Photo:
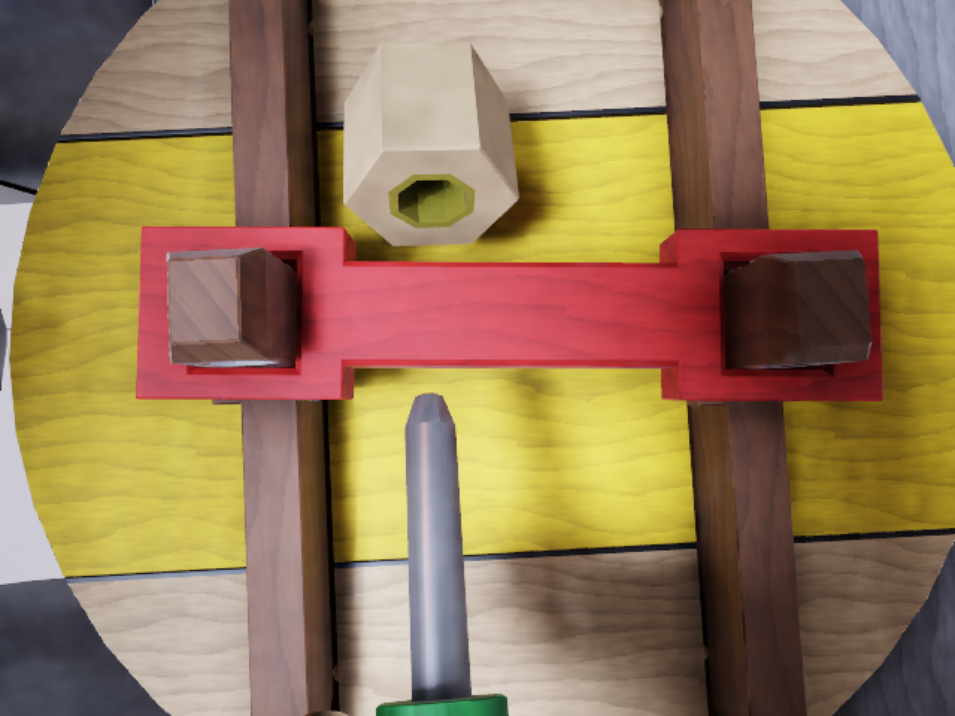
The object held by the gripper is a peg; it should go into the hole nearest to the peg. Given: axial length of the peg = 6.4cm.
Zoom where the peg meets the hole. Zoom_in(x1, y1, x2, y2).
zoom_in(130, 40, 720, 630)
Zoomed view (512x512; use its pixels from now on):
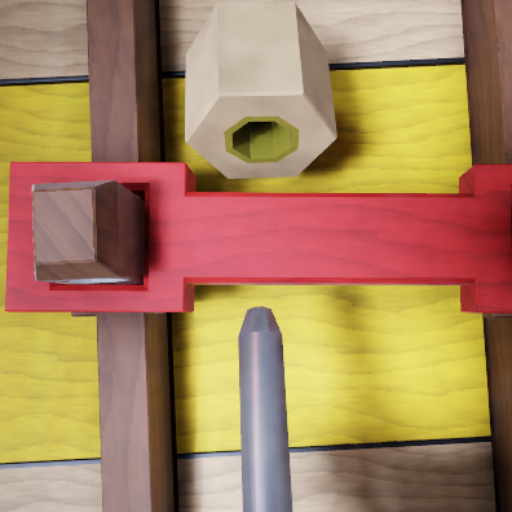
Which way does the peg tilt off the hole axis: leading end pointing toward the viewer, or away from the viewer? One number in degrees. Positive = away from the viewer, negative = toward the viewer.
0
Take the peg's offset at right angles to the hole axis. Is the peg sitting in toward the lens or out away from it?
out
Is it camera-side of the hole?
No.
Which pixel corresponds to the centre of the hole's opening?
(261, 140)
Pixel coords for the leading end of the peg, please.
(259, 310)
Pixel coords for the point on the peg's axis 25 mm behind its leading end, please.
(265, 469)
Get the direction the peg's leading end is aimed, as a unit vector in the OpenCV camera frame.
[-0.07, -0.91, 0.41]
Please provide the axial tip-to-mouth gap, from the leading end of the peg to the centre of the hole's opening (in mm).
31.7 mm
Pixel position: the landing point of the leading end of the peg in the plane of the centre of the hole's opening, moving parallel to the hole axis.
(251, 151)
